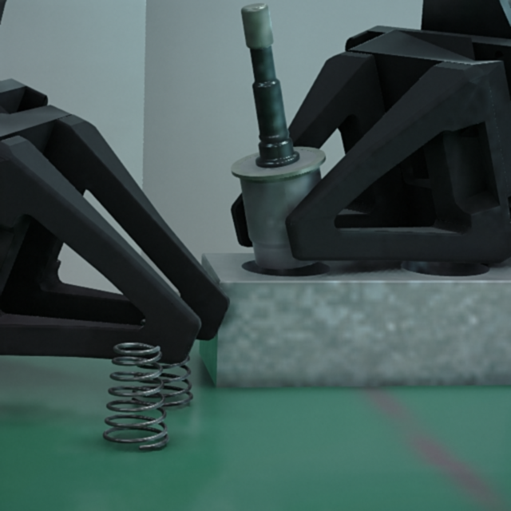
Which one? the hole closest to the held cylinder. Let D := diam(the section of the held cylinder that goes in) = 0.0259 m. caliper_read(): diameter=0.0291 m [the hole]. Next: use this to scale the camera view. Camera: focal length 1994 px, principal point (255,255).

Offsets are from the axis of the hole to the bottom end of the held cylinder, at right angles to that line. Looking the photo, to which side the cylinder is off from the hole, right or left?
Right
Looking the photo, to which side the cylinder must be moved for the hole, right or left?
Left
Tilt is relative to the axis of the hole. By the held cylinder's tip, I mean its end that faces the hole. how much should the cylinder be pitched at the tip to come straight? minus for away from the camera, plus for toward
+8°
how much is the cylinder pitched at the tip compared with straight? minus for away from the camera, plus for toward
-8°
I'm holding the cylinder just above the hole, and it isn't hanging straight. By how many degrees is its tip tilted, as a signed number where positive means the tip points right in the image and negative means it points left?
10°
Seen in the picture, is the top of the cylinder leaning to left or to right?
left
